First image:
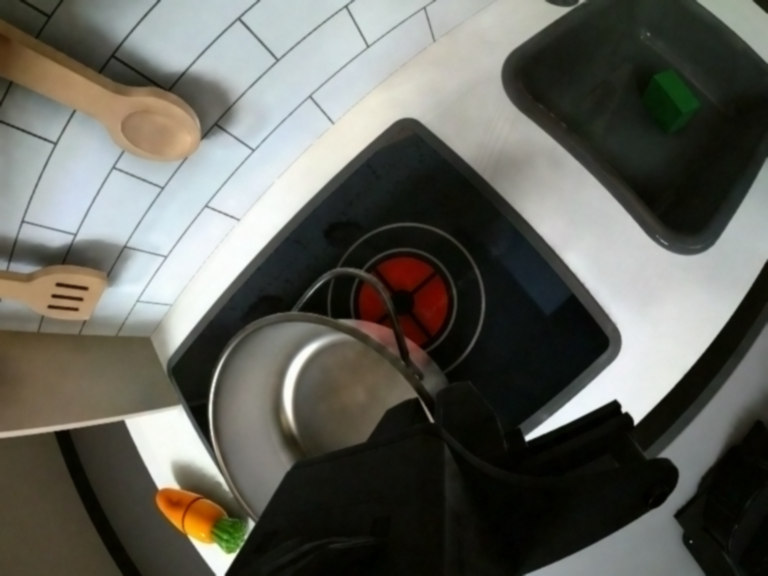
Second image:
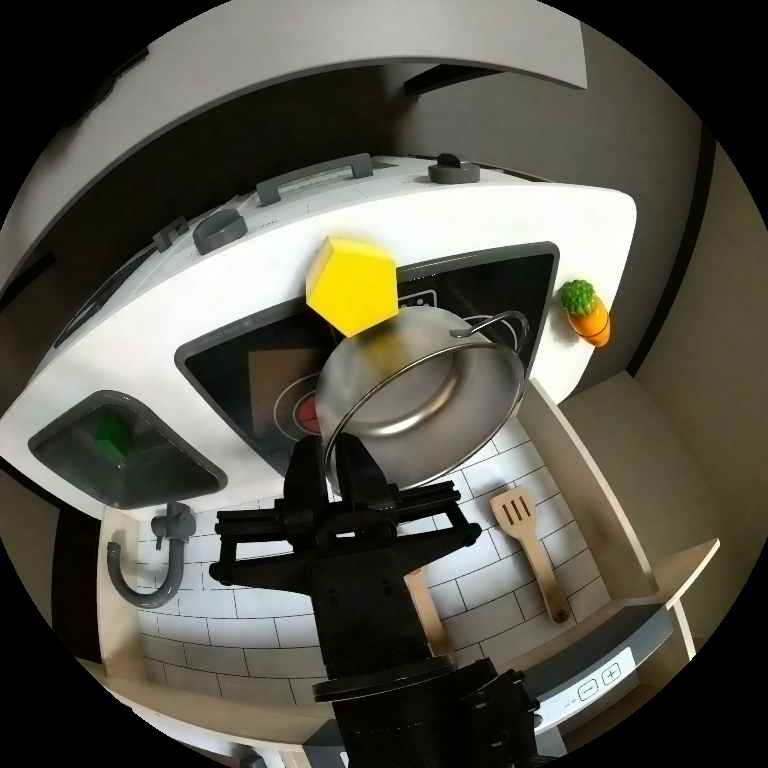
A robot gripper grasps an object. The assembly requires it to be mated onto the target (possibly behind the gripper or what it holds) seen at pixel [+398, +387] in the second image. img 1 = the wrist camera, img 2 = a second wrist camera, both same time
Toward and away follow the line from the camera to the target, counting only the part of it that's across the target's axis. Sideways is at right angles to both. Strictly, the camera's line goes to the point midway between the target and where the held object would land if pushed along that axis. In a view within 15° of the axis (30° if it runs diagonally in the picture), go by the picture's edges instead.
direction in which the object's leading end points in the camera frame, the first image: [0.38, 0.00, 0.92]
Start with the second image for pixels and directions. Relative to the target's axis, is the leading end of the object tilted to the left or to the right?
left
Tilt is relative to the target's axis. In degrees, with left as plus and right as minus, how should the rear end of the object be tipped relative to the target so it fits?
+7°
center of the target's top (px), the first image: (335, 370)
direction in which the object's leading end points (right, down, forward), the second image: [-0.38, -0.65, 0.66]
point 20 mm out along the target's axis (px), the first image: (319, 374)
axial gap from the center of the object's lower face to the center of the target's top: 18.3 mm
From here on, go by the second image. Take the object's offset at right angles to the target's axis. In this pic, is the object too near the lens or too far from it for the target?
Too near
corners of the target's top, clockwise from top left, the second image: (180, 360), (555, 252), (517, 401), (289, 477)
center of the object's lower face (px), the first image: (362, 421)
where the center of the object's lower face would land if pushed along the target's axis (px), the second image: (387, 357)
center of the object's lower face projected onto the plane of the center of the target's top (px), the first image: (374, 413)
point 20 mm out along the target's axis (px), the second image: (406, 406)
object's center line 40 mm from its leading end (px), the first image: (321, 451)
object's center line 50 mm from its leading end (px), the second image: (433, 434)
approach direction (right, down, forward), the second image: [-0.27, -0.70, 0.66]
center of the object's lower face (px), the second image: (395, 376)
